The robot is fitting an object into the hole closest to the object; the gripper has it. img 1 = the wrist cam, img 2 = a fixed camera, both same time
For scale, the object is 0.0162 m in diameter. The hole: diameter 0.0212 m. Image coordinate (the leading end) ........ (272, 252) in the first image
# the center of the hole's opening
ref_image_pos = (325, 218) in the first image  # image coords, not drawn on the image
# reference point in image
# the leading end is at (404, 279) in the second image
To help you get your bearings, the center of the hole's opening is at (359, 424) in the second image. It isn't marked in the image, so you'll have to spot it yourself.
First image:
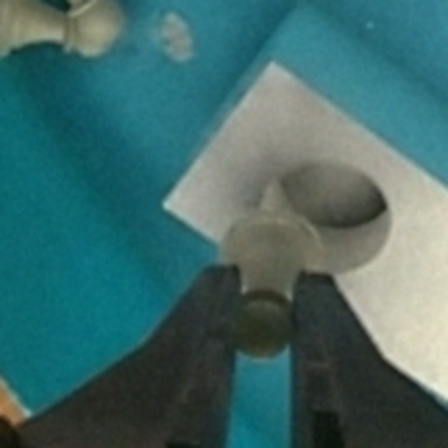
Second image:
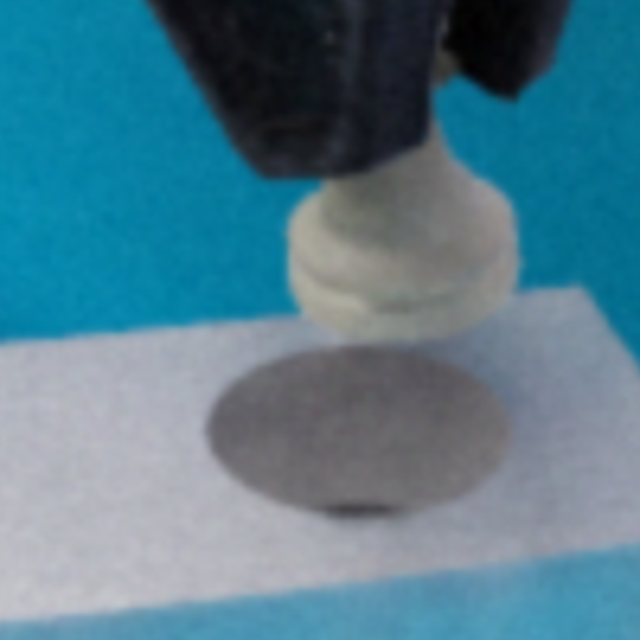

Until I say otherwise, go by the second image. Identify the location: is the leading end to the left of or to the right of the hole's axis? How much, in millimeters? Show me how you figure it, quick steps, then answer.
Leading end at (404, 279), hole at (359, 424)
Gap along the axis ≈ 7.7 mm
Pushed straight in, it lands at (401, 372)
Its miss has a component of 40.0 px to the right
Scale that way ≈ 14.02 px/mm
Offset = 40.0 / 14.02 = 2.9 mm
Answer: 2.9 mm right

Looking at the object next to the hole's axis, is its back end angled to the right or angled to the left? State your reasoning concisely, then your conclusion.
Leading end at (404, 279)
10 mm back along its center line: (395, 154)
If it were straight, that would be at (408, 149)
The difference has a component of 13.0 px to the left
At about 14.75 px/mm, that's 13.0 / 14.75 = 0.9 mm
Its back end leans asin(0.9 / 10) = 5° that way, so its leading end points to the right
Answer: Left

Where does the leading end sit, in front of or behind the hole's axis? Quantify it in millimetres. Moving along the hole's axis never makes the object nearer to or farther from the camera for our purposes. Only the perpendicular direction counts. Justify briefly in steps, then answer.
The second image: leading end at (404, 279), hole at (359, 424)
The first image: leading end at (272, 252), hole at (325, 218)
Let g be the gap along the axis, d the offset away from the second image's camera, and s the offset to the right in the second image
s ≈ 2.9 mm
In the second image it looks 10.3 mm out along the axis: 0.83 g + 0.56 d - 0.01 s = 10.3
In the first image it looks -6.5 mm across the axis (right is positive): -0.59 d - 0.81 s = -6.5
Solving: g = 7.7 mm, d = 7.0 mm
Answer: 7.0 mm behind

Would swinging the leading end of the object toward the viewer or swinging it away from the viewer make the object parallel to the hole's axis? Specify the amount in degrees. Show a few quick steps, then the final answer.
If it were straight, the object would be seen about 61° from end-on
It's seen about 57° from end-on
Its back end leans 61 - 57 = 4° toward the viewer, so its leading end points away from the viewer
Answer: 4° toward

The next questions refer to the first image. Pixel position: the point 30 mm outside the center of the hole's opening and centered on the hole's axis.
(293, 327)

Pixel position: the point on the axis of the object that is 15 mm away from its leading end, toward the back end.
(264, 308)

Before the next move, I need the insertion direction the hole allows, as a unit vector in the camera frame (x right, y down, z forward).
[0.18, -0.39, 0.90]

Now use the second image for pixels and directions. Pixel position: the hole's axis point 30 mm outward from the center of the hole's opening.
(365, 10)

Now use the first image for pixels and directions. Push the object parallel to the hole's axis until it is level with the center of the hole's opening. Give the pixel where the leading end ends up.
(281, 227)

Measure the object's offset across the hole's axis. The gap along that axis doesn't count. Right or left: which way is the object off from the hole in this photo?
It's off to the left.
